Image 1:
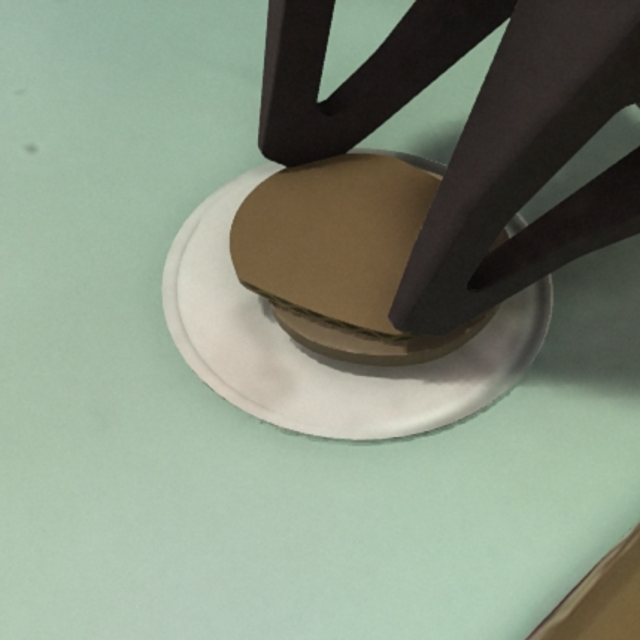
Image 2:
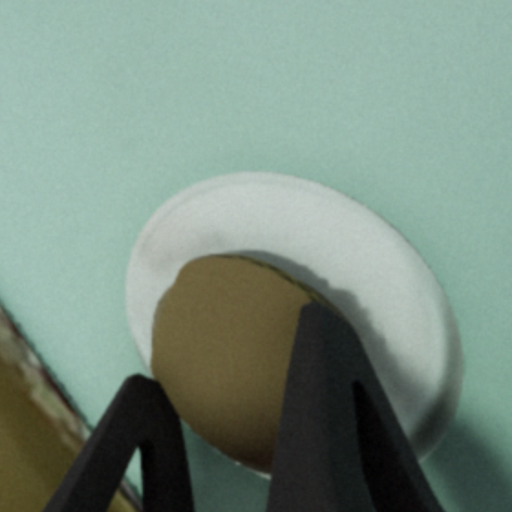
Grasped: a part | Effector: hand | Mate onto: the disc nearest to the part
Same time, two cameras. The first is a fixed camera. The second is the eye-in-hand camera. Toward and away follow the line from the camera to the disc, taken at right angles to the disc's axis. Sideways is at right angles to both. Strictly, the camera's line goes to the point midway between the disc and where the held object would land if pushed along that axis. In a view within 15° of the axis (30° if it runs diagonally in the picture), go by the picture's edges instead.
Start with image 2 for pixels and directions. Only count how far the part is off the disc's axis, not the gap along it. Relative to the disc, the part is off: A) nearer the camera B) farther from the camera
A
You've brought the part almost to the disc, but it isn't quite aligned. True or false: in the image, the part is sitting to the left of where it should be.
True
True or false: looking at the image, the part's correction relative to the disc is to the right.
True
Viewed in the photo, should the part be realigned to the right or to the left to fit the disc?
Right
